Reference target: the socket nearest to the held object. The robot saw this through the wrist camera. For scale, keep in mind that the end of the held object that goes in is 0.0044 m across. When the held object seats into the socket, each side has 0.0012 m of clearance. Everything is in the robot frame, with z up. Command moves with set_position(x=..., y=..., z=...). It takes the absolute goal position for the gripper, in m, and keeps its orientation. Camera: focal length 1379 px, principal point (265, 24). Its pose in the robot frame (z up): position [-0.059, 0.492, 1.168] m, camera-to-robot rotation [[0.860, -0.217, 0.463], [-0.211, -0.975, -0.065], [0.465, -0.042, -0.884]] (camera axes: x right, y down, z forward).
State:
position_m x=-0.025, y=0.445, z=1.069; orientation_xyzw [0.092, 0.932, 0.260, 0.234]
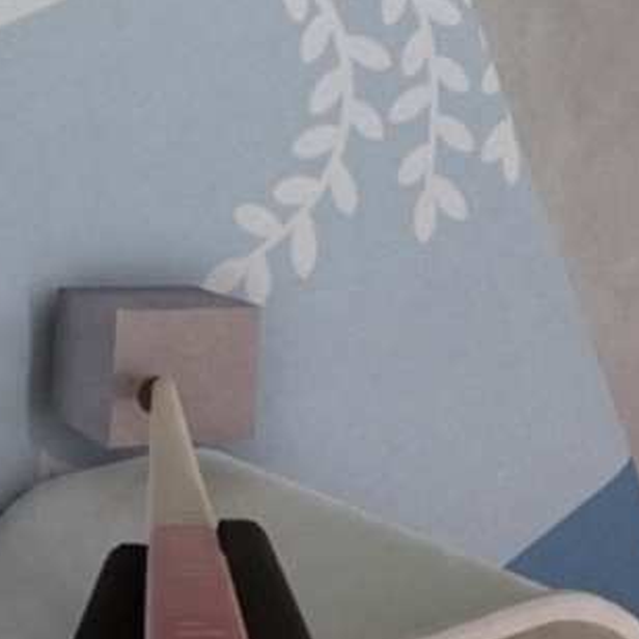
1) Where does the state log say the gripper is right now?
x=-0.025, y=0.445, z=1.069

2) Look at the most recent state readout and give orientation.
[0.092, 0.932, 0.260, 0.234]

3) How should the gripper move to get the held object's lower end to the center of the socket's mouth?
set_position(x=-0.026, y=0.443, z=1.065)
